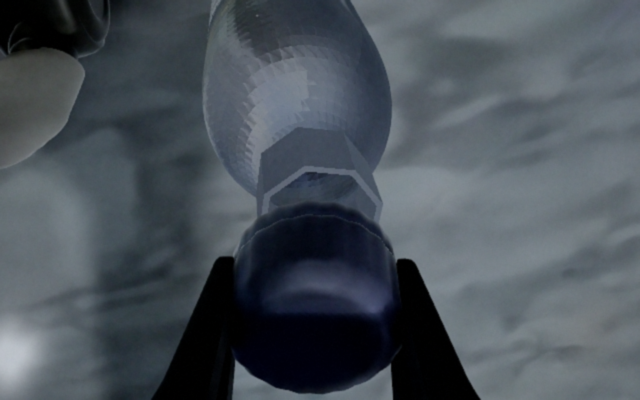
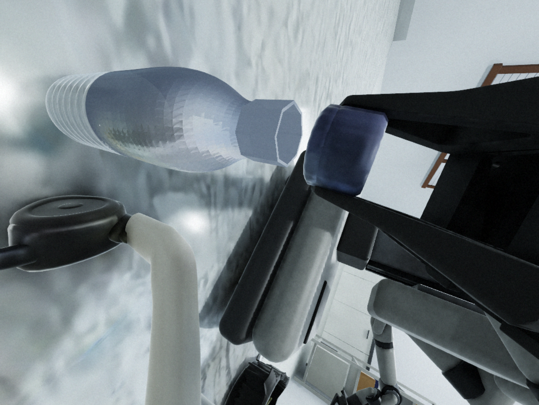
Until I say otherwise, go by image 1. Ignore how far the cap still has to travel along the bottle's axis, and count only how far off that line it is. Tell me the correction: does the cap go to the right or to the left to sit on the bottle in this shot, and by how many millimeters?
To the right, 3 millimeters

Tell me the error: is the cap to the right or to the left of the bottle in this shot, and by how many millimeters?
To the left, 3 millimeters

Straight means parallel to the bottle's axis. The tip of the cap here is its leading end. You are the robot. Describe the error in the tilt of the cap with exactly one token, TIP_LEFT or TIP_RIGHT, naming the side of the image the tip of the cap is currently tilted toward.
TIP_RIGHT

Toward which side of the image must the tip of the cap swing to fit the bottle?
Left

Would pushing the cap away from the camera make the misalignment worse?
Yes

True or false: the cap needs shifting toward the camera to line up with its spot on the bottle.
True

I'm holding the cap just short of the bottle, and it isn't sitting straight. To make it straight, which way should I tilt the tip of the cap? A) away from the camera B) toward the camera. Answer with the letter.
A
